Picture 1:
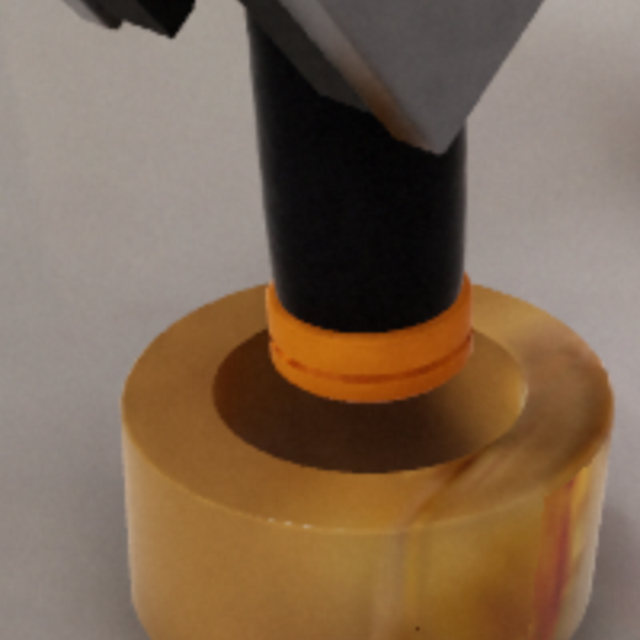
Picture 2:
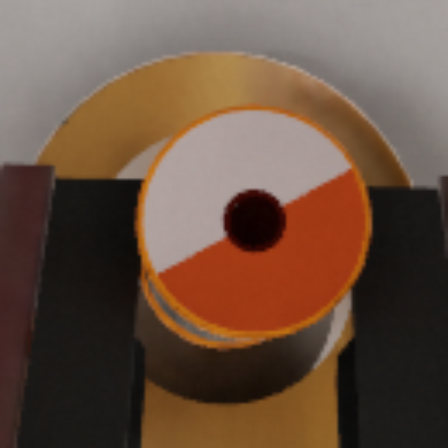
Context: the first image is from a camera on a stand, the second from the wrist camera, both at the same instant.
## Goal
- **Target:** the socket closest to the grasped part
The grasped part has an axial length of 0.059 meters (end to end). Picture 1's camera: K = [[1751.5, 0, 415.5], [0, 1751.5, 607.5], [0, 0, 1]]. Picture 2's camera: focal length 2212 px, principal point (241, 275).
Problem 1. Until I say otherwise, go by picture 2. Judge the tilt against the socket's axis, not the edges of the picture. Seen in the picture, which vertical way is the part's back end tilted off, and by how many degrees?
Down, 4°
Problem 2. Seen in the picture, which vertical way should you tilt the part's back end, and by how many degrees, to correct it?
Up, 4°
